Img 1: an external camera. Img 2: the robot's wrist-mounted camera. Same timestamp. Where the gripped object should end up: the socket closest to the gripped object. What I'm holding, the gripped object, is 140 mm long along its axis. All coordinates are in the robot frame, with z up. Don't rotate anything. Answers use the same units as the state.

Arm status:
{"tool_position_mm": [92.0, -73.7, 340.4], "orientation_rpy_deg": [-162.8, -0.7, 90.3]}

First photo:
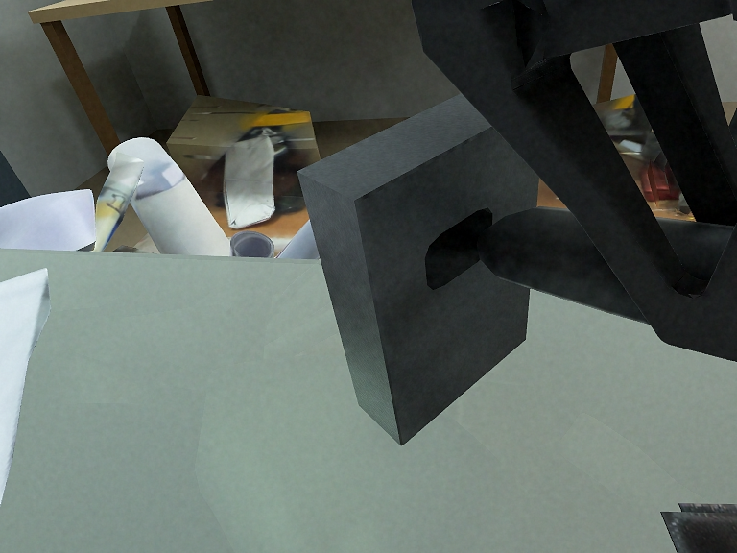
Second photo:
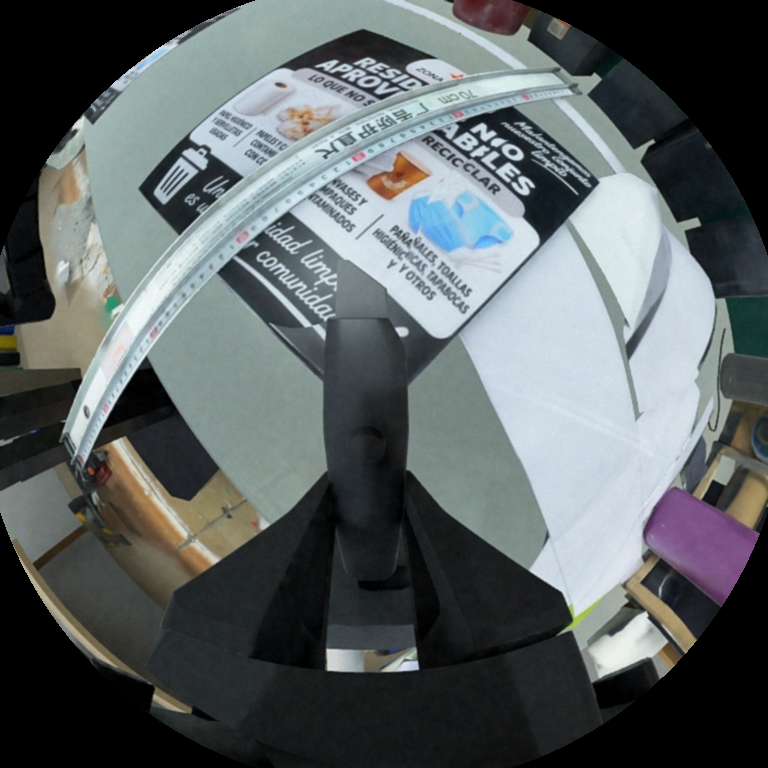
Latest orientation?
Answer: [-162.8, -0.7, 90.3]
